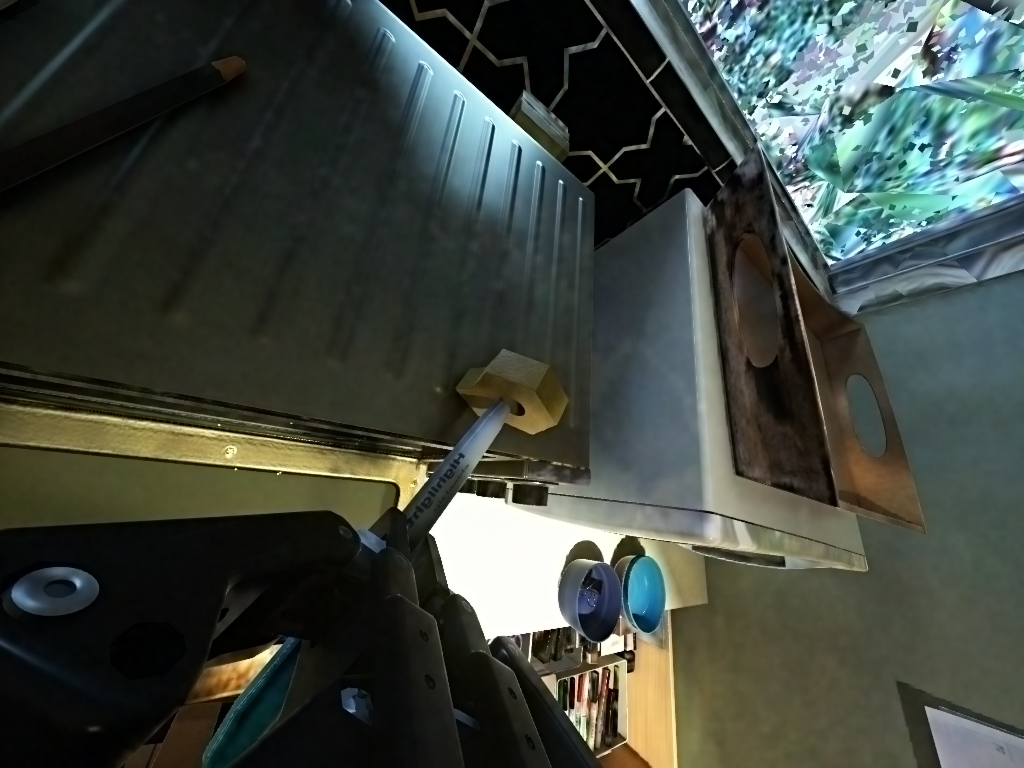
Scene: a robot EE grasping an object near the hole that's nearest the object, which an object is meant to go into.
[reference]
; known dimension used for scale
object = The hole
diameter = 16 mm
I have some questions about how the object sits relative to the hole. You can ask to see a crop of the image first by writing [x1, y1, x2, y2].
[460, 380, 570, 490]
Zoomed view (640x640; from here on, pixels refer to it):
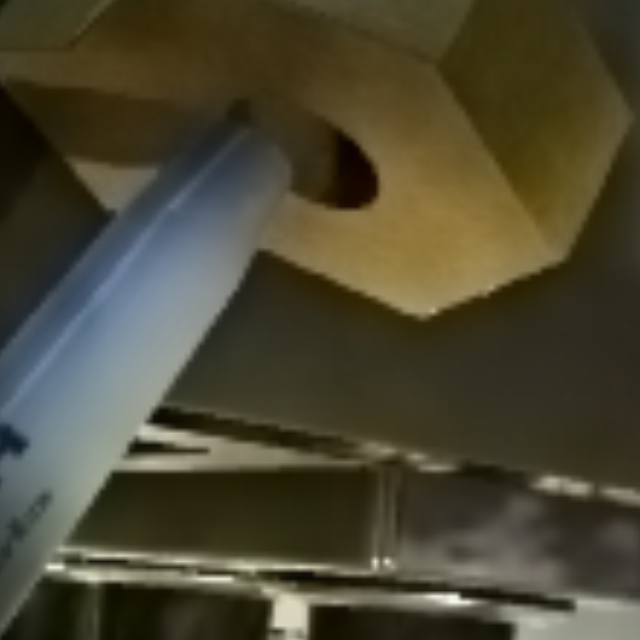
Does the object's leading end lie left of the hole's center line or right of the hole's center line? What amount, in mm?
left, 3.9 mm
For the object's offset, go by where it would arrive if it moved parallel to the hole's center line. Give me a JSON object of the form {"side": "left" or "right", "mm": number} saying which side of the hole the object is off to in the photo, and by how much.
{"side": "left", "mm": 3.9}
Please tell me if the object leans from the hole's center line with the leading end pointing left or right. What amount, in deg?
right, 5°
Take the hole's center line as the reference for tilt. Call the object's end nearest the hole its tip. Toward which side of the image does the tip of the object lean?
Right
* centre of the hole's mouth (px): (301, 154)
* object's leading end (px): (252, 152)
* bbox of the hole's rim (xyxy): [224, 96, 379, 209]
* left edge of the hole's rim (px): (226, 108)
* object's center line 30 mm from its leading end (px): (58, 407)
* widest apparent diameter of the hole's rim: 174 px
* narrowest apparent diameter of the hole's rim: 80 px
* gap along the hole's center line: 1.3 mm
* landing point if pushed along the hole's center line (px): (258, 142)
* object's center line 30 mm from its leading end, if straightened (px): (84, 426)
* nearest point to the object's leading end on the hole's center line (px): (294, 165)
